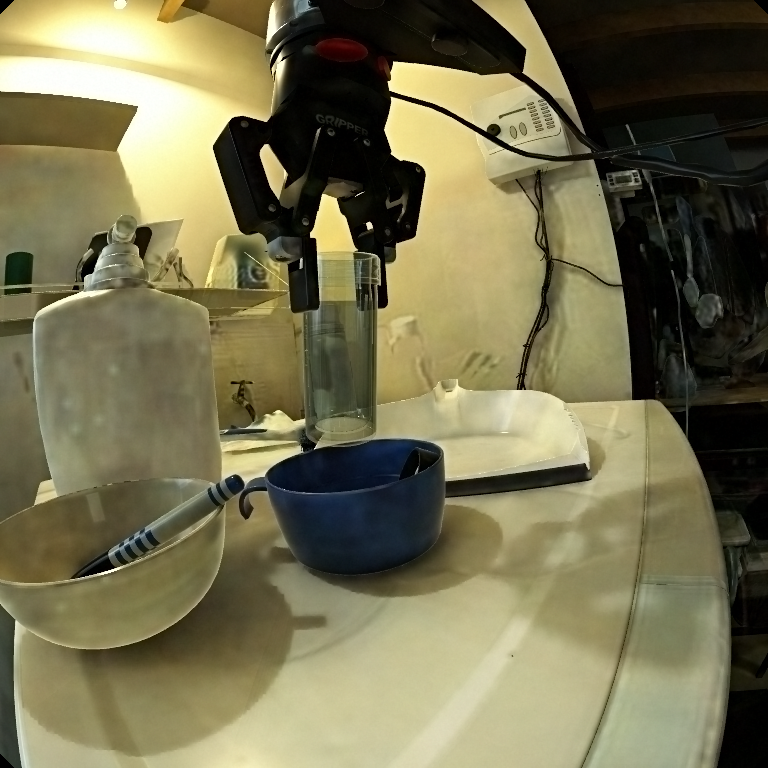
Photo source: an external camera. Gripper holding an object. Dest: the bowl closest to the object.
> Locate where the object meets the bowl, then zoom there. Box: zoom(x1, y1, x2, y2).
zoom(130, 240, 540, 650)
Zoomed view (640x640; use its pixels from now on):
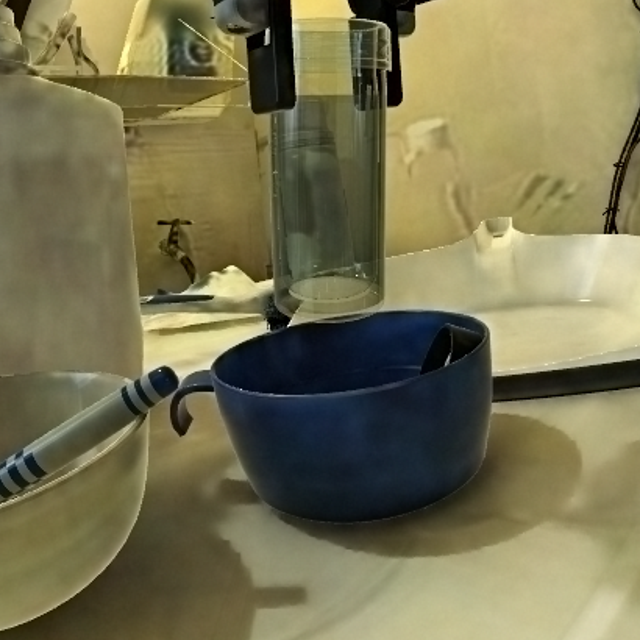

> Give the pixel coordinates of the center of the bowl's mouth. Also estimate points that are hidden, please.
(348,344)

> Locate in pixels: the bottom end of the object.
(329,303)

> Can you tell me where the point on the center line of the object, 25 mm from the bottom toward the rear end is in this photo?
(328,240)

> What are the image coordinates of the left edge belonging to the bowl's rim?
(214,362)

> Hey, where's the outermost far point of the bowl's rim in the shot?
(342,316)

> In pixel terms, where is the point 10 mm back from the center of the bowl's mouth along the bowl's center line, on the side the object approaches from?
(344,319)

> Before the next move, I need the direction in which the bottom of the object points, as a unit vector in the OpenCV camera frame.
[-0.01, 0.98, 0.22]

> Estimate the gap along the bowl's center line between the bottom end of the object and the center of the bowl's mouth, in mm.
15.9

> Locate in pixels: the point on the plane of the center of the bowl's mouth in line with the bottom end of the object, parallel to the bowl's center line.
(335,343)

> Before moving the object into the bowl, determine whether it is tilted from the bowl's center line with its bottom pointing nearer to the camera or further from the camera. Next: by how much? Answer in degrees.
10° further

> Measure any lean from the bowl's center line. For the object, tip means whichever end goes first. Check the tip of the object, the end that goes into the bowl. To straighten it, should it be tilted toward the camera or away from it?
Toward the camera

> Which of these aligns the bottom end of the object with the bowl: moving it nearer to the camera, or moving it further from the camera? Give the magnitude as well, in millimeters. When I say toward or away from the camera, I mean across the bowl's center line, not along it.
Unclear from this view: somewhere between 10.0 mm nearer and 0.0 mm. A closer look or another angle would help.

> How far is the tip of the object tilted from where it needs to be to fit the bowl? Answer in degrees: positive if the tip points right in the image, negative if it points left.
-7°

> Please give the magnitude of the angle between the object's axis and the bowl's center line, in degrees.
12
